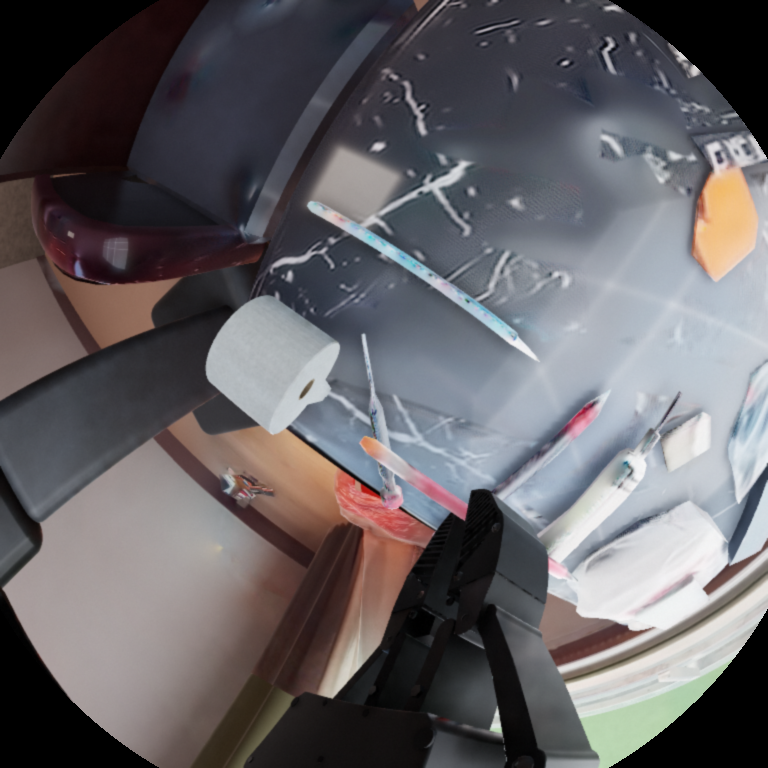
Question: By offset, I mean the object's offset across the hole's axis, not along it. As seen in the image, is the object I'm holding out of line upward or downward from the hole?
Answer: downward
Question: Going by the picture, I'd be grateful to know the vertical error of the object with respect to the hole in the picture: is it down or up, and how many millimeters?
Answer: Down, 3.5 mm
